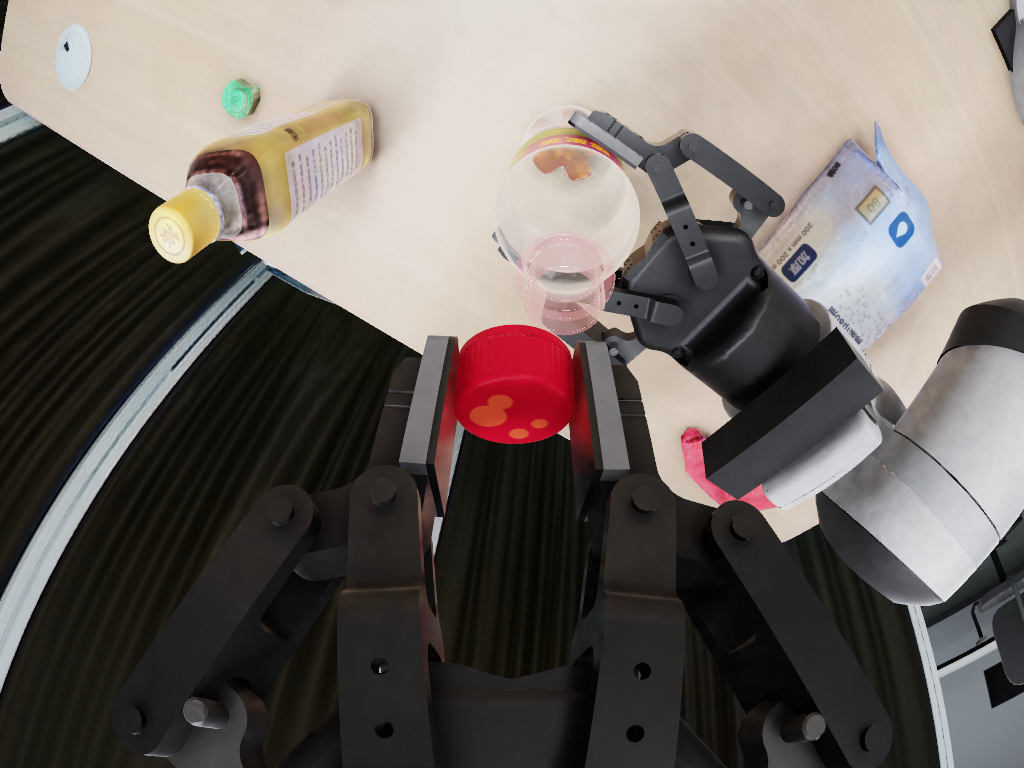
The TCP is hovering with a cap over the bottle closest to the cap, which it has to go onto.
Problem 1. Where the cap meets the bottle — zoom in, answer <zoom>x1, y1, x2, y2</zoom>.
<zoom>420, 220, 670, 470</zoom>
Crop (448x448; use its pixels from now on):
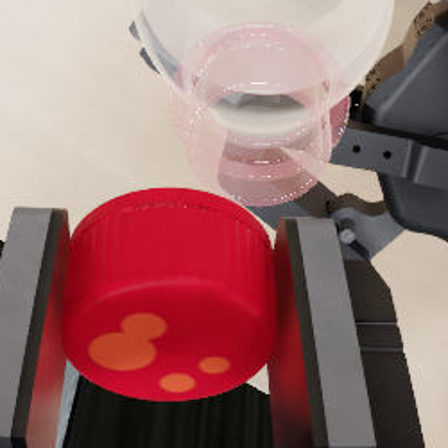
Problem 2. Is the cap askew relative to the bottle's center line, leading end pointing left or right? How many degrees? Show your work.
Leading end at (169, 259)
10 mm back along its center line: (169, 315)
If it were straight, that would be at (163, 306)
The difference has a component of 6.6 px right
At about 7.42 px/mm, that's 6.6 / 7.42 = 0.9 mm
Its tail end leans asin(0.9 / 10) = 5° that way, so its leading end points left
So: Left, 5°
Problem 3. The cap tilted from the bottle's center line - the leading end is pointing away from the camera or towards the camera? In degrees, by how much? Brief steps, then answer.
Leading end at (169, 259)
10 mm back along its center line: (169, 315)
If it were straight, that would be at (163, 306)
The difference has a component of 9.8 px away from the camera
At about 5.46 px/mm, that's 9.8 / 5.46 = 1.8 mm
Its tail end leans asin(1.8 / 10) = 10° that way, so its leading end points towards the camera
So: Towards, 10°
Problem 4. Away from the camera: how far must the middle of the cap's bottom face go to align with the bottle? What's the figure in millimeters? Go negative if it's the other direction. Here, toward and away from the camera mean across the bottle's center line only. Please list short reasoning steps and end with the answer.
Leading end at (169, 259), bottle at (258, 147)
Gap along the axis ≈ 27.6 mm
Pushed straight on, it lands at (184, 157)
Its miss has a component of 14.8 px away from the camera
Scale that way ≈ 5.04 px/mm
Offset = 14.8 / 5.04 = 2.9 mm
So: -2.9
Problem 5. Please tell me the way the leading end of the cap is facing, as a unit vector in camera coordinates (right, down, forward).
[0.01, -0.79, 0.62]
